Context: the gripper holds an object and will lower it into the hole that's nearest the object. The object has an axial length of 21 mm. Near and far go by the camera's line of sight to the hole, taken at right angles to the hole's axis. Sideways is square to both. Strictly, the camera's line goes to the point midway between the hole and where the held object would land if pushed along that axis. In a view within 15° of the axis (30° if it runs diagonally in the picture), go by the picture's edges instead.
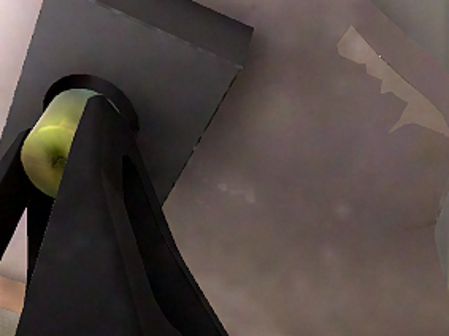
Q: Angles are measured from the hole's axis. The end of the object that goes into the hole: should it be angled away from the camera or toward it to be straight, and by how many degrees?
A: Toward the camera, 6°
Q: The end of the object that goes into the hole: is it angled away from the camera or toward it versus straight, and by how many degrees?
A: Away from the camera, 6°
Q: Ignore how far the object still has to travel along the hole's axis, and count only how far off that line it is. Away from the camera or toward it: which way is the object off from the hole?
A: toward
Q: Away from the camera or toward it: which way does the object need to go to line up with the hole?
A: away
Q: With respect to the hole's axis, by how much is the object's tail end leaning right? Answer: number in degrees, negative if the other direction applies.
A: 1
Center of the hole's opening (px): [89, 118]
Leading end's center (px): [84, 124]
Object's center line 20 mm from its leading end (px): [61, 162]
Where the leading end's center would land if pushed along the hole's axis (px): [91, 113]
